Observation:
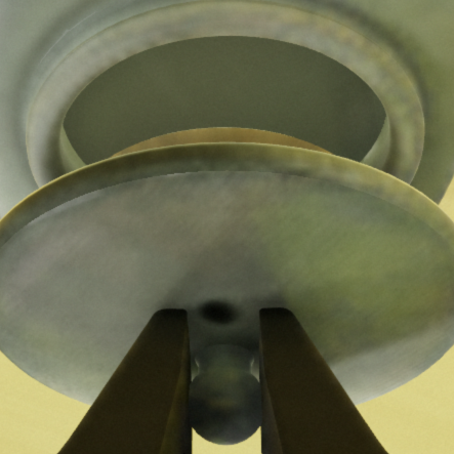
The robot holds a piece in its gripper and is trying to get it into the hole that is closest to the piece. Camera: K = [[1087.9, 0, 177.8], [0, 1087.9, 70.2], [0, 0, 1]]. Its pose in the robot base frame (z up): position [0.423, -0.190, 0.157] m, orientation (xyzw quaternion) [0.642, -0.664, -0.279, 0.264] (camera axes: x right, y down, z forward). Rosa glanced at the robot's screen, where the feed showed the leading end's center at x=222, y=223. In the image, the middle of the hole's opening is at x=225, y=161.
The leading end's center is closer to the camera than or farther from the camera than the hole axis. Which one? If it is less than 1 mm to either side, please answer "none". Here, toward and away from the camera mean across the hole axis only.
Farther
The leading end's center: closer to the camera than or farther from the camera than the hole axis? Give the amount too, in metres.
0.003 m farther
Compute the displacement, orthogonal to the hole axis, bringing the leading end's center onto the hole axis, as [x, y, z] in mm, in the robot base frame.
[3.2, -0.6, 0.0]
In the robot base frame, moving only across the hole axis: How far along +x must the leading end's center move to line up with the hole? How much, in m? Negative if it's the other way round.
0.003
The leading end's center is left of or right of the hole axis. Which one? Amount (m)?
0.001 m left
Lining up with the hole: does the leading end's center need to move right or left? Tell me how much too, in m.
0.001 m right
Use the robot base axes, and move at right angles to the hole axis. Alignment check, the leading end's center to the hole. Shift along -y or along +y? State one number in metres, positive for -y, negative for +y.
0.001
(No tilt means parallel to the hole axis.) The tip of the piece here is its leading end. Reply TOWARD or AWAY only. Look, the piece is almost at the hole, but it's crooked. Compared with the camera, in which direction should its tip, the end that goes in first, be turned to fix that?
AWAY
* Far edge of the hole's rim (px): x=228, y=260
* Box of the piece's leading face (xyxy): [68, 123, 377, 303]
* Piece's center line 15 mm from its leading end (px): x=224, y=336
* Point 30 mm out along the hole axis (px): x=232, y=389
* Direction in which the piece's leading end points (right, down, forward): [0.01, -0.73, 0.68]
